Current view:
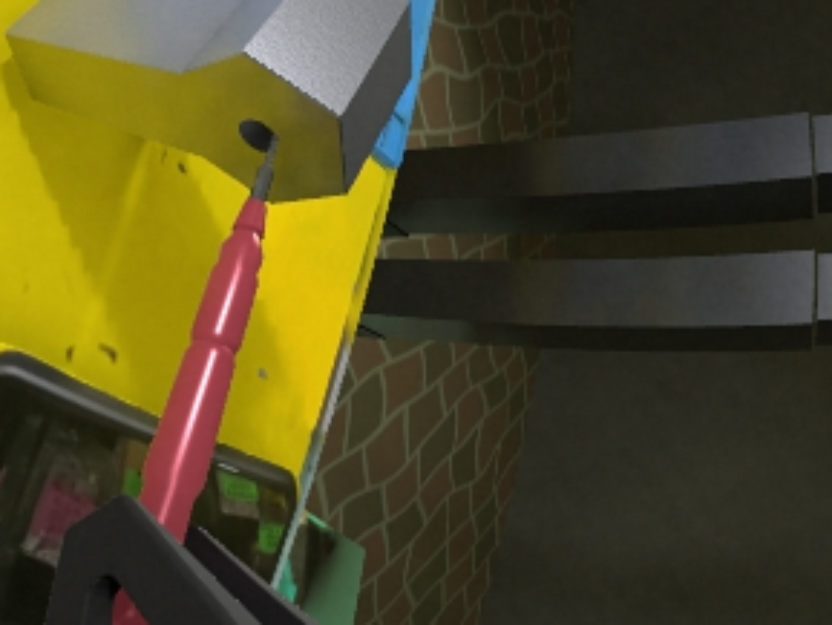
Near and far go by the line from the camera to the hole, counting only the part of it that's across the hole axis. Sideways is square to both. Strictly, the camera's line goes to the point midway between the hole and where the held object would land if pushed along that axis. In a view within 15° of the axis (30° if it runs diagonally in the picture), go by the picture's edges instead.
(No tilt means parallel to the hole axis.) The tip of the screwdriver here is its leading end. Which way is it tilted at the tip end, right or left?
left

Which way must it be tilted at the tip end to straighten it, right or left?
right

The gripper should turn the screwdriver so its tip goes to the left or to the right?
So the tip goes to the right.

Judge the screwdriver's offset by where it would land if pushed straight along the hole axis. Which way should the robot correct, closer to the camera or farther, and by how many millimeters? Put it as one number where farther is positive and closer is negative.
+8.6 mm

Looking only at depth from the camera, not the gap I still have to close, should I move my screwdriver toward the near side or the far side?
Toward the far side.

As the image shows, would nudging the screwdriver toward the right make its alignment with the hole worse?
Yes
